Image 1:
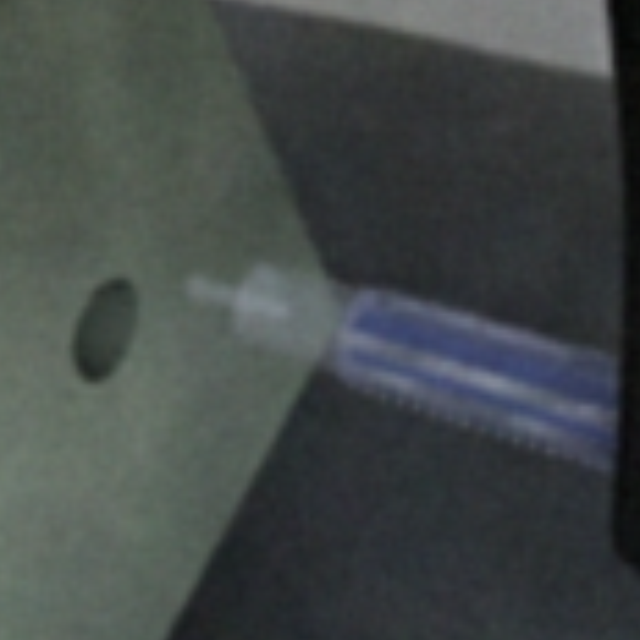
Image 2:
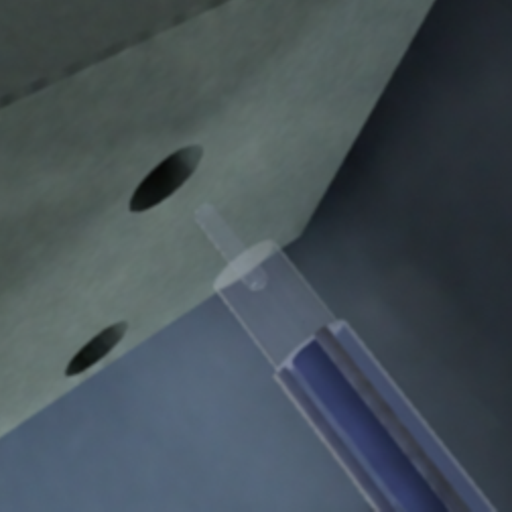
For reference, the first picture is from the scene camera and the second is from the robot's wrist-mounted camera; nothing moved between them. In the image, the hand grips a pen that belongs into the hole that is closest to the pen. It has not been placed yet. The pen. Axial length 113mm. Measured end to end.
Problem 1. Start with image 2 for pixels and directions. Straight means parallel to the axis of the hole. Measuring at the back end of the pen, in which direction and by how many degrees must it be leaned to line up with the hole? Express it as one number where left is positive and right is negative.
-4.0°

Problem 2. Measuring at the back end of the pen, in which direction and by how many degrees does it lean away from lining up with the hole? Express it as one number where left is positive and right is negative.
+4.0°

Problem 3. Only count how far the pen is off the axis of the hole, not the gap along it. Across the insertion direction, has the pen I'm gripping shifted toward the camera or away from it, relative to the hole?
It has shifted toward the camera.

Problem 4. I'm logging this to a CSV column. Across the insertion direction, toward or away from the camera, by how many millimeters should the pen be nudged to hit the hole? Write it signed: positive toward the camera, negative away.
-6.4
